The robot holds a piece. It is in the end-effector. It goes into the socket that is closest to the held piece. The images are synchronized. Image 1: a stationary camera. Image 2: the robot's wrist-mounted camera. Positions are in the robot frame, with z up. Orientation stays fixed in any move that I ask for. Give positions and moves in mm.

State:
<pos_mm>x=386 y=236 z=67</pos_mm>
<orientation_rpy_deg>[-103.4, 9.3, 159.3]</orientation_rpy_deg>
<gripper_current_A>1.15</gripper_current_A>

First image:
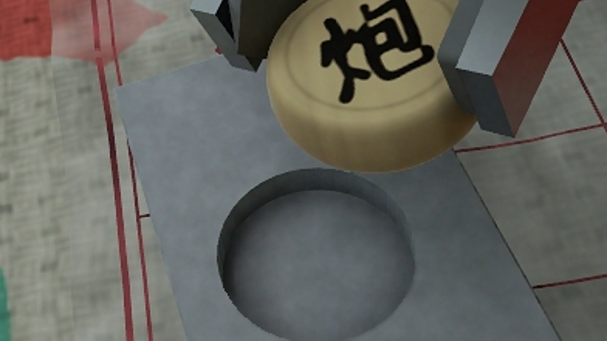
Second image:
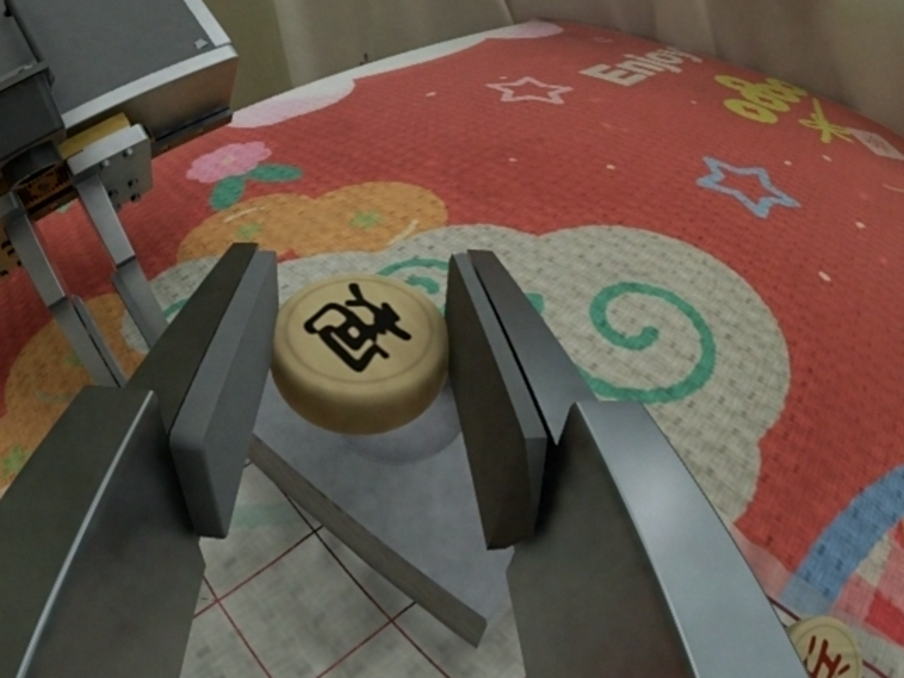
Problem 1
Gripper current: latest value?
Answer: 1.15 A
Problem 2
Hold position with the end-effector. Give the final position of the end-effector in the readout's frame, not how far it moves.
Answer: x=386 y=236 z=67
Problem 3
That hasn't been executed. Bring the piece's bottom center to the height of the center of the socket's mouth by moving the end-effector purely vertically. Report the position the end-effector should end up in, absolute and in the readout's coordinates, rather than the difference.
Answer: x=386 y=236 z=41
